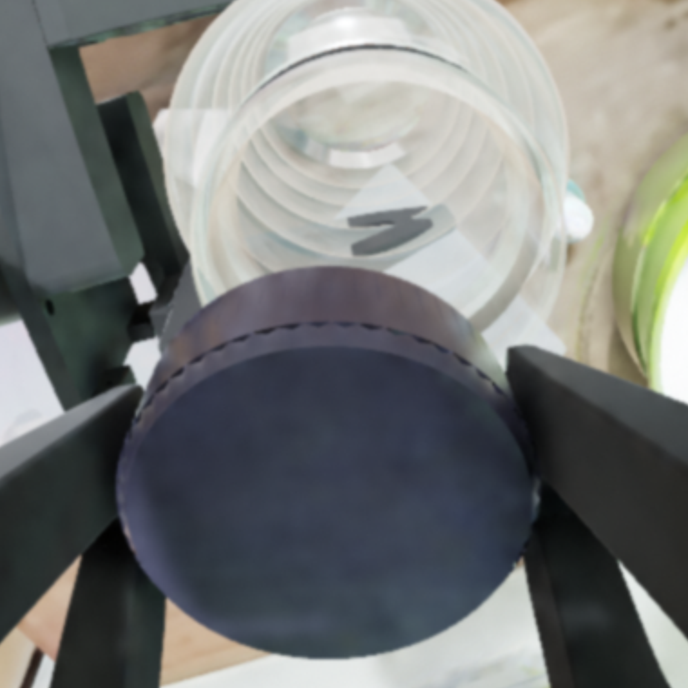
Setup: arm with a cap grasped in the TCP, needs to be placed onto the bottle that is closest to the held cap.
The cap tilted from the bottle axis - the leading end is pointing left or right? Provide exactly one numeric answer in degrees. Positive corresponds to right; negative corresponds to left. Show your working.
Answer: Leading end at [328, 442]
10 mm back along its center line: [328, 503]
If it were straight, that would be at [325, 503]
The difference has a component of 3.4 px right
At about 10.87 px/mm, that's 3.4 / 10.87 = 0.3 mm
Its back end leans asin(0.3 / 10) = 2° that way, so its leading end points left
So: -2
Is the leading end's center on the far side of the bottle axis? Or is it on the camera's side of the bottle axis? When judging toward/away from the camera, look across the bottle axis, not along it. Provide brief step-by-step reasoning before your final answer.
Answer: Leading end at [328, 442], bottle at [380, 256]
Gap along the axis ≈ 3.0 mm
Pushed straight on, it lands at [329, 426]
Its miss has a component of 170.1 px away from the camera
Scale that way ≈ 8.92 px/mm
Offset = 170.1 / 8.92 = 19.1 mm
So: Far side
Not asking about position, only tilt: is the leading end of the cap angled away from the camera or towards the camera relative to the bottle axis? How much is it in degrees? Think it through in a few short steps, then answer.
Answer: If it were straight, the cap would be seen about 34° from end-on
It's seen about 34° from end-on
Its back end leans 34 - 34 = 0°
So: 0 degrees
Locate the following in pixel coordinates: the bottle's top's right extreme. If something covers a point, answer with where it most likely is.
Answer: [567, 258]
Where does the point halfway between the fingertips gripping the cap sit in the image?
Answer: [328, 415]
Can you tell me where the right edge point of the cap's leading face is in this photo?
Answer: [511, 437]
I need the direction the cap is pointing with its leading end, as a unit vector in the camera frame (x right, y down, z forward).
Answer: [-0.02, -0.49, 0.87]
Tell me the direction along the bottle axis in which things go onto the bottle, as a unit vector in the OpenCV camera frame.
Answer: [0.01, -0.50, 0.87]
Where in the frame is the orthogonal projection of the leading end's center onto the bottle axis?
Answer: [381, 267]
